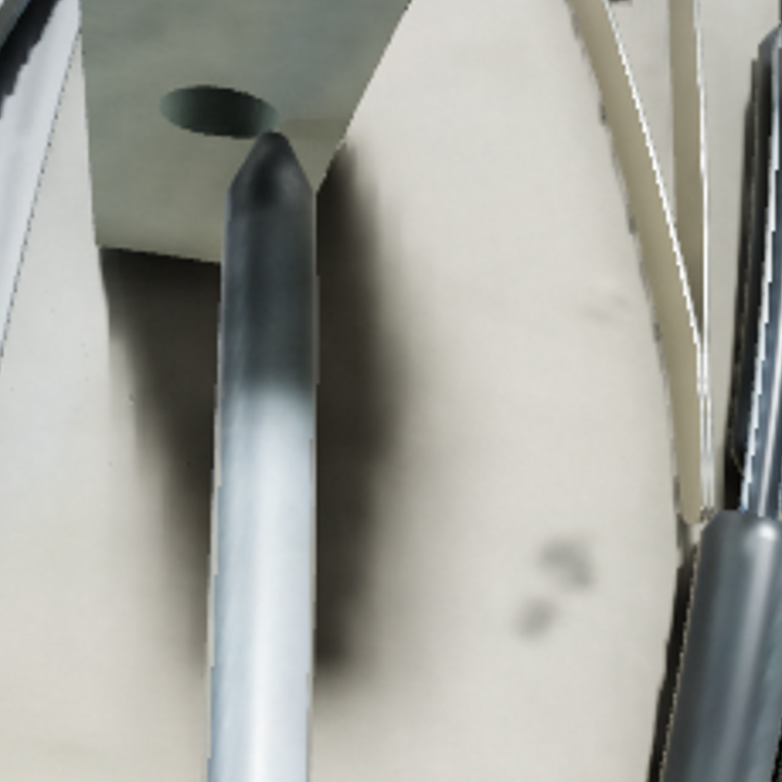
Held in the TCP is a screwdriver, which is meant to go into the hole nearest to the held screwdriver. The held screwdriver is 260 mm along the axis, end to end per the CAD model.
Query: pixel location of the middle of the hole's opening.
(219, 113)
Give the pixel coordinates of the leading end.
(271, 134)
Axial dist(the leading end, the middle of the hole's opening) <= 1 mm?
Yes
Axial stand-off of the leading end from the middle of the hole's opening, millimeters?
0.9 mm
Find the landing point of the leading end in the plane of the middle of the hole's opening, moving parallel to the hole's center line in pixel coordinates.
(273, 127)
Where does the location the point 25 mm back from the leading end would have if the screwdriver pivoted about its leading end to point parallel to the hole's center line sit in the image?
(224, 370)
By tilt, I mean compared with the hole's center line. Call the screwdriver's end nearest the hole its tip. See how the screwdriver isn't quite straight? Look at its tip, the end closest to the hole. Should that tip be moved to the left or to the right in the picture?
Right
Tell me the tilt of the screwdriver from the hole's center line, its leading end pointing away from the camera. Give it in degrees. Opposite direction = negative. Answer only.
19
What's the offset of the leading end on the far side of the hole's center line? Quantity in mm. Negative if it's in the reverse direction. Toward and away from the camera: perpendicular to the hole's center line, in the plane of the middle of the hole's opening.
1.0
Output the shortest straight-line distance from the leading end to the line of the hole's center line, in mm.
5.0 mm
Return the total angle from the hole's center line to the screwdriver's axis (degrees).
20 deg
